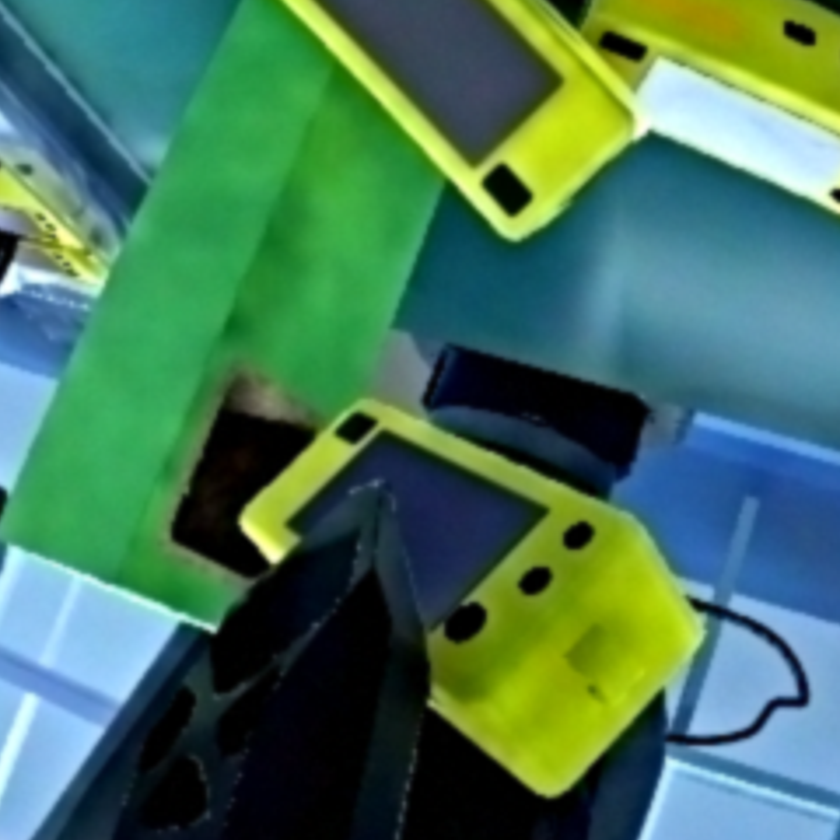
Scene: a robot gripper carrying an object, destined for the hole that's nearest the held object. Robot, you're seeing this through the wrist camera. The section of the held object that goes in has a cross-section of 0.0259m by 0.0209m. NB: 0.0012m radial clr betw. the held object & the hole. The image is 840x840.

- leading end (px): (335, 500)
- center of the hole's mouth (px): (248, 481)
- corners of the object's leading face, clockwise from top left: (231, 515), (360, 392), (431, 486), (311, 604)
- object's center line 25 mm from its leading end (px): (424, 557)
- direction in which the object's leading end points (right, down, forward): [-0.41, -0.20, 0.89]
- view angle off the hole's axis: 45.0°
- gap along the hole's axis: 23.1 mm
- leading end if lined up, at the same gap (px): (356, 507)
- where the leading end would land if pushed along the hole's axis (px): (227, 474)
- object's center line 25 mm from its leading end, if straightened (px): (477, 533)

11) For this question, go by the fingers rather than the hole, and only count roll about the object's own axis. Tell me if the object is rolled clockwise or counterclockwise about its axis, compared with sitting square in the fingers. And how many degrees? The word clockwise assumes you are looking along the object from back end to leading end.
5.3° clockwise

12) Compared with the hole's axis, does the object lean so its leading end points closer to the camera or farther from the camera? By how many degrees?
18.9° farther

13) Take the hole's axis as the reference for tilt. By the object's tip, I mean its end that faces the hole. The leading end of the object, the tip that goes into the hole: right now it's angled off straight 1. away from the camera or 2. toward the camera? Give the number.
1

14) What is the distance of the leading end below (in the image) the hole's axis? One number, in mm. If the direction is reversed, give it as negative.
-0.2

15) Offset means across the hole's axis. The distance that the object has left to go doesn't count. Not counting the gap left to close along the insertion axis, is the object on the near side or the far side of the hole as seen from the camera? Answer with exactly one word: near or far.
near

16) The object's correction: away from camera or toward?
Away from the camera.

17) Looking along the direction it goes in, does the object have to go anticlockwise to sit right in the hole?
Yes

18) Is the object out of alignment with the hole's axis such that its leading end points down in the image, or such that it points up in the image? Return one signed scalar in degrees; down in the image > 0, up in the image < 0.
-10.2

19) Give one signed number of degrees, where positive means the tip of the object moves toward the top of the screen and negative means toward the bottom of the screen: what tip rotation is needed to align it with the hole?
-10.2

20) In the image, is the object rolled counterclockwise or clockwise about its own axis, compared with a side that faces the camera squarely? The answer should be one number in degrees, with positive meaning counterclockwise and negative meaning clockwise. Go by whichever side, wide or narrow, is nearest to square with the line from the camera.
-15.2
